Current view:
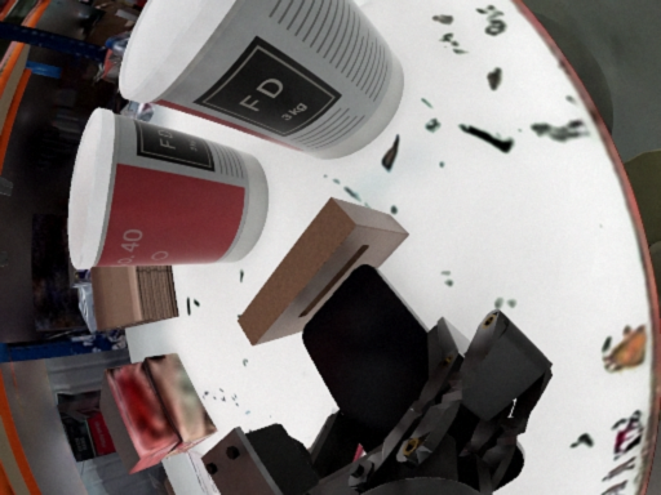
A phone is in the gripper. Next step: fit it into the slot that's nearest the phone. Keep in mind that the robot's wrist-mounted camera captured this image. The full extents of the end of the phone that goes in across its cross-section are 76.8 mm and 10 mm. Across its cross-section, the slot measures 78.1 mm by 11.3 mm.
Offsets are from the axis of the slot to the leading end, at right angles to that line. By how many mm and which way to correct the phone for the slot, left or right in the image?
6 mm right

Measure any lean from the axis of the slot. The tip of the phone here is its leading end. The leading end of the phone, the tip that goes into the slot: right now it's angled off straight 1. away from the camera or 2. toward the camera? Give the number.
1

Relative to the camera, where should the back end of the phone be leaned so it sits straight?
Away from the camera

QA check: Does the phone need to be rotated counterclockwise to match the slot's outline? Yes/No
Yes

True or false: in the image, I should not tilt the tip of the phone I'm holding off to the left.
False
